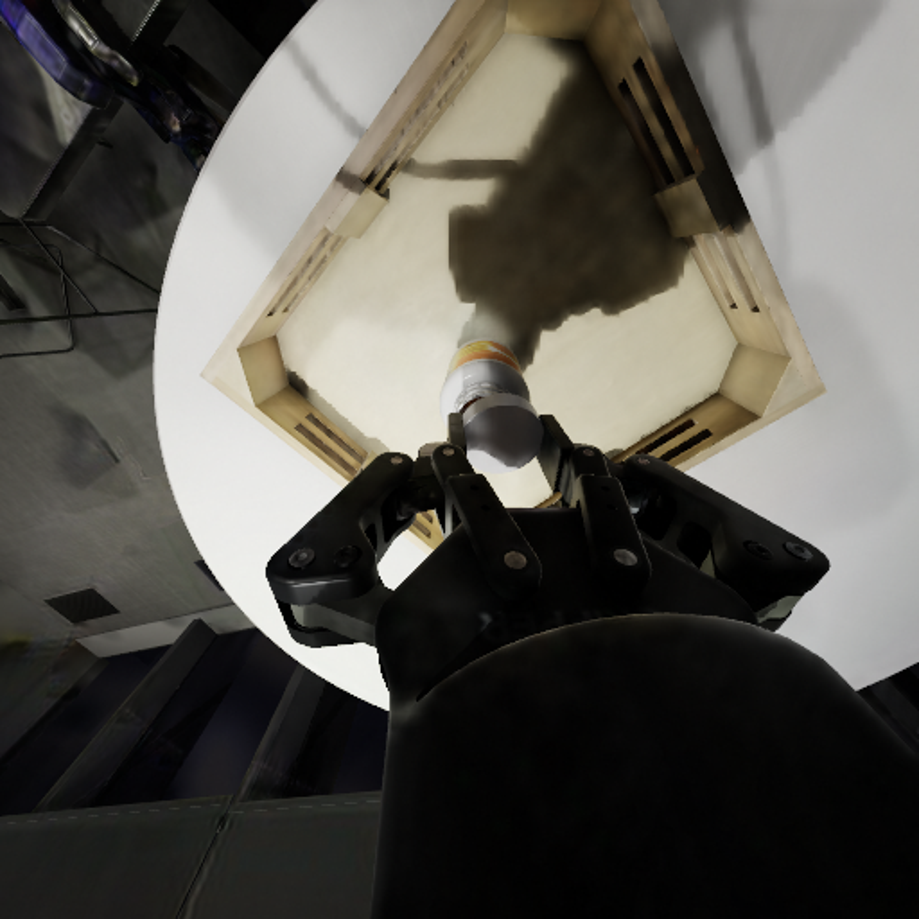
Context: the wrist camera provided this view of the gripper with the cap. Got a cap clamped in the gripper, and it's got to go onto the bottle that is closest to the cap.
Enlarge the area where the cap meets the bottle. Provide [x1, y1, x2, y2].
[420, 310, 600, 490]
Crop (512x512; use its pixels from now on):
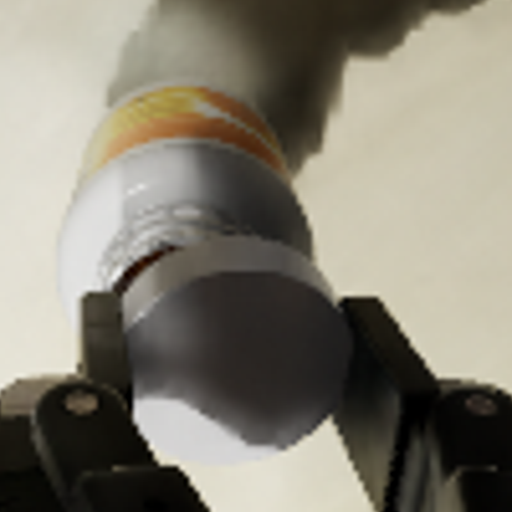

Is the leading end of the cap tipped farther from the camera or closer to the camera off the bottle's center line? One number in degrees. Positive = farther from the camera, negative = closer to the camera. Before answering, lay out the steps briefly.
Leading end at (225, 339)
10 mm back along its center line: (232, 372)
If it were straight, that would be at (228, 364)
The difference has a component of 8.3 px farther from the camera
At about 5.33 px/mm, that's 8.3 / 5.33 = 1.6 mm
Its tail end leans asin(1.6 / 10) = 9° that way, so its leading end points closer to the camera
Answer: -9

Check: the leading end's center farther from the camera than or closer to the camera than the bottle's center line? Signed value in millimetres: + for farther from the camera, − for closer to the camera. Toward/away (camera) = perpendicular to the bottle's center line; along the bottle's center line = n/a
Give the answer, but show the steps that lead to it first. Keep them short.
Leading end at (225, 339), bottle at (185, 323)
Gap along the axis ≈ 16.6 mm
Pushed straight on, it lands at (220, 302)
Its miss has a component of 18.2 px closer to the camera
Scale that way ≈ 4.8 px/mm
Offset = 18.2 / 4.8 = 3.8 mm
Answer: -3.8

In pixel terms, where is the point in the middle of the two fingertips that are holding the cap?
(224, 341)

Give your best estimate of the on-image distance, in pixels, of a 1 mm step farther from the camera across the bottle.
4.7

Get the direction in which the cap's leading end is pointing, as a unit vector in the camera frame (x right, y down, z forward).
[-0.04, -0.62, 0.78]

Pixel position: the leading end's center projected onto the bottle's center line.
(186, 361)
